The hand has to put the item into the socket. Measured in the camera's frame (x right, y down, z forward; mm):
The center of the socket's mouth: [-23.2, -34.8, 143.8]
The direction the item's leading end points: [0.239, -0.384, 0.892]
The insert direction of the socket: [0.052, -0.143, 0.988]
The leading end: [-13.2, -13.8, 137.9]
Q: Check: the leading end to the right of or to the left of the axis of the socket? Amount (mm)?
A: Right, 10.4 mm
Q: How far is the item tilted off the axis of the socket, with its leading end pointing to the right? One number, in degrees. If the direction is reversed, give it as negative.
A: 11
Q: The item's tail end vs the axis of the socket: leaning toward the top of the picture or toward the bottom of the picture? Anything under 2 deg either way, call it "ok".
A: Down
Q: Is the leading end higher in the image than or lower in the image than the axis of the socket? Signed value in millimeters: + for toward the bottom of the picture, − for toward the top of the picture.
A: 19.9
